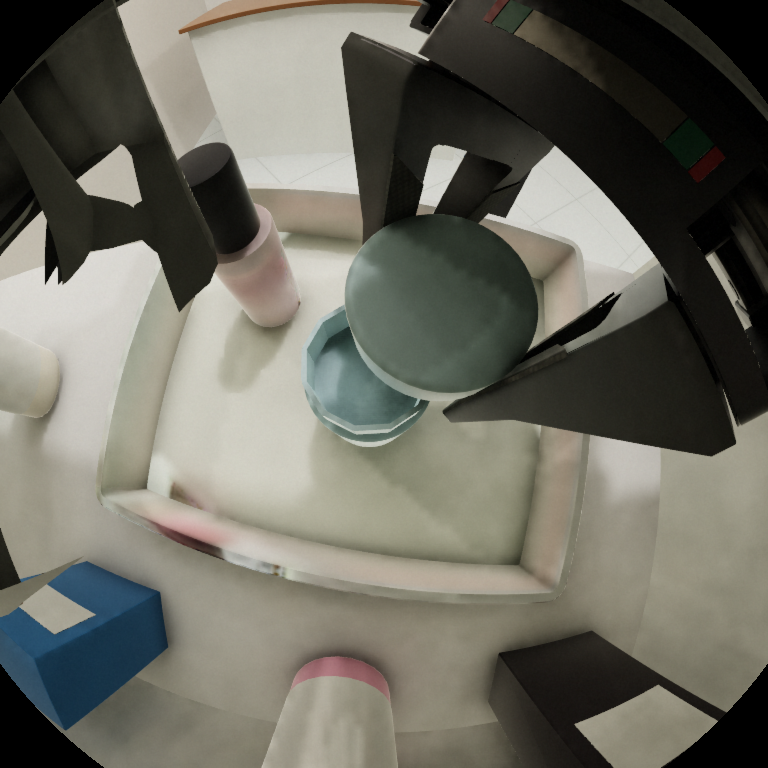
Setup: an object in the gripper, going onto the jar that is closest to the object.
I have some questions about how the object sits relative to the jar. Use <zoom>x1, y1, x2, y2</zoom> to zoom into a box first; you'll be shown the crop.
<zoom>190, 200, 550, 560</zoom>
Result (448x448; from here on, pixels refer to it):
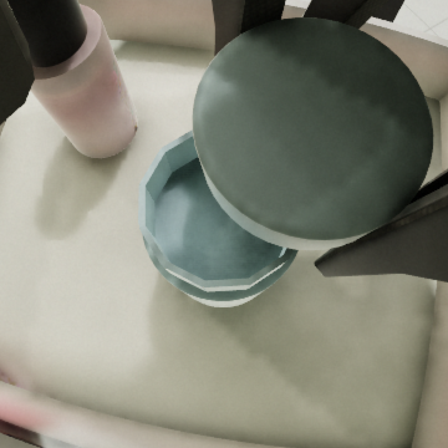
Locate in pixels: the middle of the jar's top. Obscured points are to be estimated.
(222, 201)
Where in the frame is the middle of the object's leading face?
(306, 146)
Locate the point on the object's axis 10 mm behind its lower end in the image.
(313, 126)
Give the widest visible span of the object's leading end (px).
205
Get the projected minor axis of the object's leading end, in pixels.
188
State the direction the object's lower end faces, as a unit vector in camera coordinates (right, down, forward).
[0.01, 0.17, 0.99]
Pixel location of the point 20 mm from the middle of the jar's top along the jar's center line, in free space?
(221, 166)
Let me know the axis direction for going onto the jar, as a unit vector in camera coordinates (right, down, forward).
[-0.04, 0.22, 0.98]
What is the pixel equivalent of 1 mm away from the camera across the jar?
4.6
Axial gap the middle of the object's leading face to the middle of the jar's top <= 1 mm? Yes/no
no
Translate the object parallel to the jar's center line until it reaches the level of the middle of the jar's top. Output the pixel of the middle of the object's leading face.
(299, 161)
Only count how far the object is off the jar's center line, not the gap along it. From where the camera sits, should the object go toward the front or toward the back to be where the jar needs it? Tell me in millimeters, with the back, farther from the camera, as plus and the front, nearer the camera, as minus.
-13.4 mm
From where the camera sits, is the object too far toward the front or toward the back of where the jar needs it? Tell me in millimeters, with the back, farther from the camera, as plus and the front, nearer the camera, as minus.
+13.4 mm
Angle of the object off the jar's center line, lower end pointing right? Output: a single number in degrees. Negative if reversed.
2.2
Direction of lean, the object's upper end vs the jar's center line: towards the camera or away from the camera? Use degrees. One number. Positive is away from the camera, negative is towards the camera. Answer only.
-3.5
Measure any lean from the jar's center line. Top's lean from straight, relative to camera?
3.5° toward the camera.
